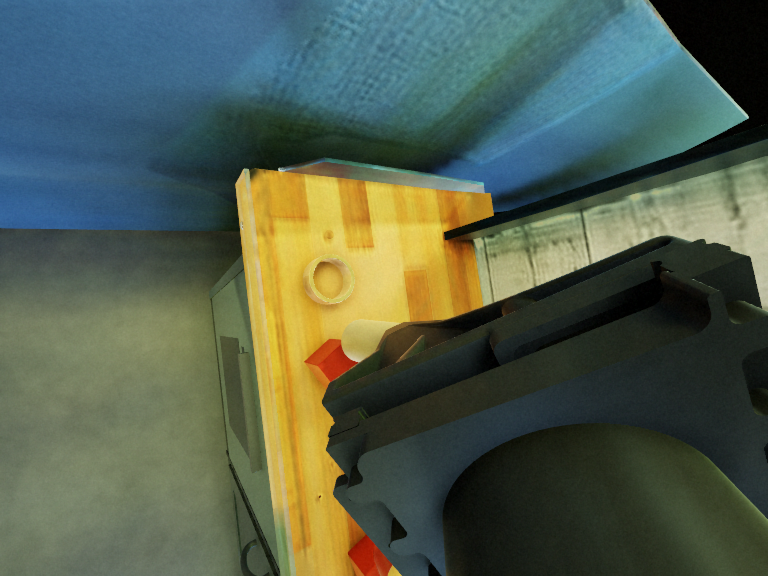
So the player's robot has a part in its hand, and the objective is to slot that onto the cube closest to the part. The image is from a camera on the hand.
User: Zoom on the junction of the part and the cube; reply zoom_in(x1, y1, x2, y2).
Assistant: zoom_in(250, 240, 420, 410)
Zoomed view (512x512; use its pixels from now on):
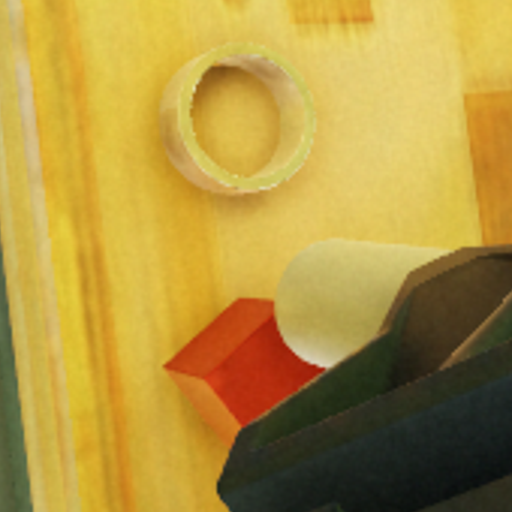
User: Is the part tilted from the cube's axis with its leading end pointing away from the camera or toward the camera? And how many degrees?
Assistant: 0 degrees
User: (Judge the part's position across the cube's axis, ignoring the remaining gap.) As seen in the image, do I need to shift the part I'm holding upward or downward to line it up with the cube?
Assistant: downward
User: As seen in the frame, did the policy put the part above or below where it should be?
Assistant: Above
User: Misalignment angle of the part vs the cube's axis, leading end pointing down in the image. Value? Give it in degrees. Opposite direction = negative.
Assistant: -4
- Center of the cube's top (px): (281, 382)
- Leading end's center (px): (330, 301)
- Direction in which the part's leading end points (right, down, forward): [-0.53, 0.04, 0.85]
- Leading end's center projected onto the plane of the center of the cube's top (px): (290, 299)
